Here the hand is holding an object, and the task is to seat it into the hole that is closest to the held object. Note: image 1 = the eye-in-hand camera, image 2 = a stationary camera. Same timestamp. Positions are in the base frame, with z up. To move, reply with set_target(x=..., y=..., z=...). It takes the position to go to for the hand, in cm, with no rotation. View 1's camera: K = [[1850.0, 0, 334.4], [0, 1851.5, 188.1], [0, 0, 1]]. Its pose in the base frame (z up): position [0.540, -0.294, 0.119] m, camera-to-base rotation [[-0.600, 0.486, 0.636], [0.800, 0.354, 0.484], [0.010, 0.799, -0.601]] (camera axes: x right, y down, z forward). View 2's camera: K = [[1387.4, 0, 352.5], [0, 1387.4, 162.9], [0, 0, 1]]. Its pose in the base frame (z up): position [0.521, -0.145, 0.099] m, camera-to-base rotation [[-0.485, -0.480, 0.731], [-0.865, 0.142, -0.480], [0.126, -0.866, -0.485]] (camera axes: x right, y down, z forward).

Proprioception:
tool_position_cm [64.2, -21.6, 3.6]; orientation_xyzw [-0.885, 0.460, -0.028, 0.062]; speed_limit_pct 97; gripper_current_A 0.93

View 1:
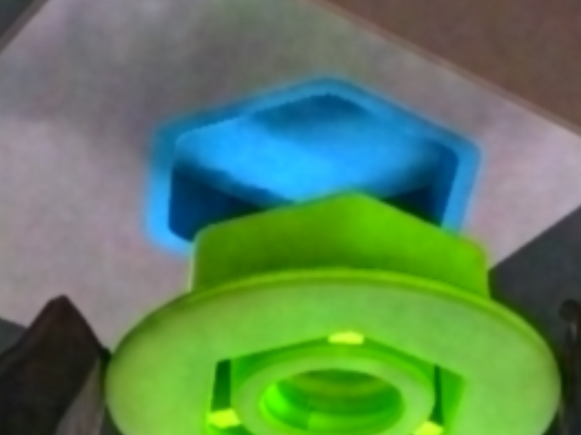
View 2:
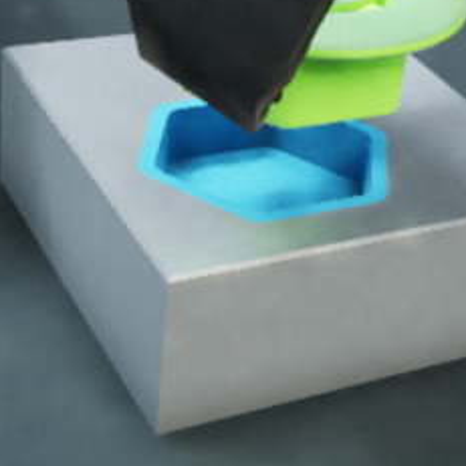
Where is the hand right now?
[64.2, -21.6, 3.6]
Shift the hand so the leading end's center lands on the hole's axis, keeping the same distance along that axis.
set_target(x=64.5, y=-21.6, z=3.6)
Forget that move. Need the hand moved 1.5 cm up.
set_target(x=64.2, y=-21.6, z=5.1)
